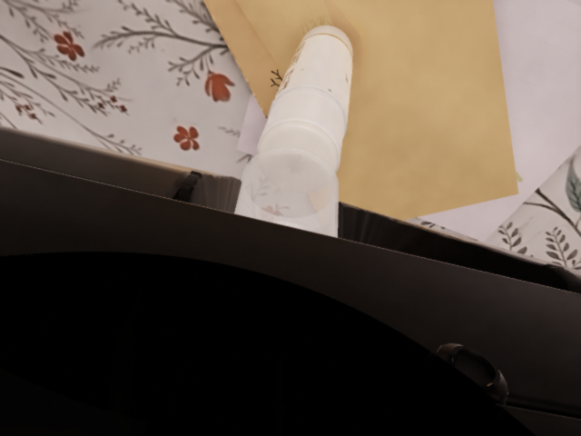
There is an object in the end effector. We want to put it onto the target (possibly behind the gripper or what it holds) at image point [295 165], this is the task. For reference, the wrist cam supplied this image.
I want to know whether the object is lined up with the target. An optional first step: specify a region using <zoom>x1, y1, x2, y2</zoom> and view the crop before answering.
<zoom>220, 110, 370, 260</zoom>
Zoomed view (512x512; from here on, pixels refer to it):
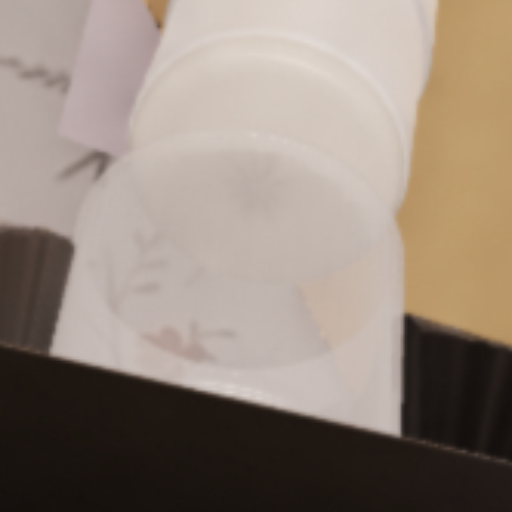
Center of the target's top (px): (259, 189)
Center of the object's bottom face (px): (238, 260)
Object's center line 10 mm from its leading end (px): (227, 351)
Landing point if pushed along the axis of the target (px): (247, 226)

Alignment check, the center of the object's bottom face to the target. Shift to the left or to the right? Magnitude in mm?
Right, 0.1 mm

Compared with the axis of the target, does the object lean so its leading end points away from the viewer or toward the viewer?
Toward

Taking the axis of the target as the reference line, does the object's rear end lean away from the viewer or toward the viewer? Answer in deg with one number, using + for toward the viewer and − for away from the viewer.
-5
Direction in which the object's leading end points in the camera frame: [0.08, -0.73, 0.68]

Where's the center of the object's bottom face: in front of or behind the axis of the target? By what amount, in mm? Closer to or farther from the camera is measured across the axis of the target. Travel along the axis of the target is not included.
Behind, 3.8 mm
